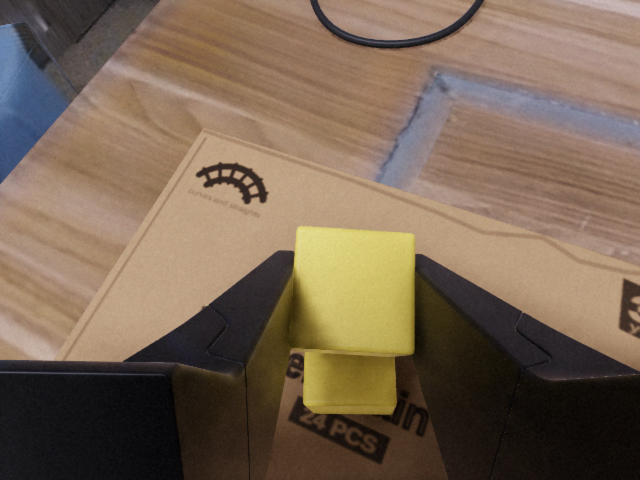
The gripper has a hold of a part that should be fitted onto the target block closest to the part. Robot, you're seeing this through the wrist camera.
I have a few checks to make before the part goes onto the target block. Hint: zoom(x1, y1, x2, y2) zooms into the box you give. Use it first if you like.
zoom(230, 170, 510, 450)
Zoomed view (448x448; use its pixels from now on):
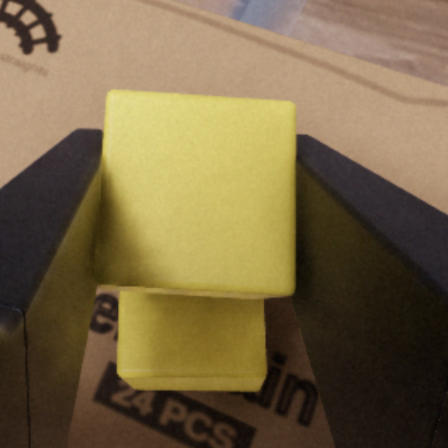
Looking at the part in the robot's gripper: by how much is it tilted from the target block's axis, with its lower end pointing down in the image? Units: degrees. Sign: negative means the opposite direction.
-10
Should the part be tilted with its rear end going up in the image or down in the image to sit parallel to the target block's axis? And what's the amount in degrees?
up, 10 deg
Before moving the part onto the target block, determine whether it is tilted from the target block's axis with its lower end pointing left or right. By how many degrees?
left, 8 deg
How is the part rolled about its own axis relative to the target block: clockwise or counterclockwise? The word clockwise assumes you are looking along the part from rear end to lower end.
clockwise
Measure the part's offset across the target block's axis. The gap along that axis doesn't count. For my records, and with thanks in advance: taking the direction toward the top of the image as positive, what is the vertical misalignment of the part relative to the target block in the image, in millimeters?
+10.5 mm
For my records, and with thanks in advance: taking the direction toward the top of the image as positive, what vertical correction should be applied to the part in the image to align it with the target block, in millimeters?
-10.5 mm
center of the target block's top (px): (190, 300)
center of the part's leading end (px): (182, 213)
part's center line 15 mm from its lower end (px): (191, 199)
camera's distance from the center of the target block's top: 13.5 cm
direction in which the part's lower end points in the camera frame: [-0.04, 0.26, 0.97]
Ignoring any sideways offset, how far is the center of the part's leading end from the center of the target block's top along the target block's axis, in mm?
Can't tell exactly when looking along the axis: probably 15 to 30 mm. A look from the side would settle it.
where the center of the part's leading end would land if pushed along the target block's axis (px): (187, 241)
